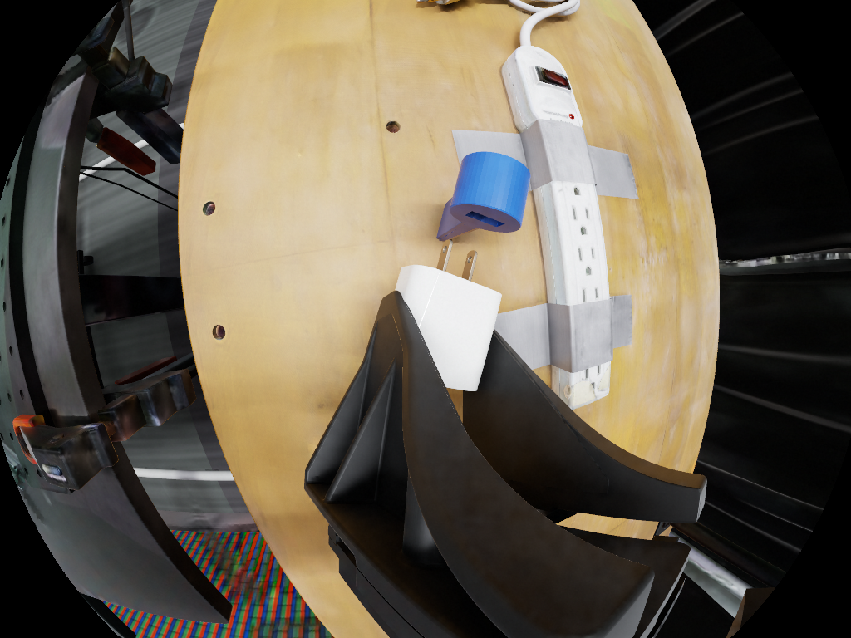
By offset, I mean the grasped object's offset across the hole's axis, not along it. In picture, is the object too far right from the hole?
No
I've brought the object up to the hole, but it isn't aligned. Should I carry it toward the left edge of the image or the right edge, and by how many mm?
The right edge, 7.2 mm
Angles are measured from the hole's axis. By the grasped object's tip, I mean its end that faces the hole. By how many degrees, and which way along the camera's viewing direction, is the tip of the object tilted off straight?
4° away from the camera
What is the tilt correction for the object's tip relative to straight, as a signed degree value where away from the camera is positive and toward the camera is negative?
-4°
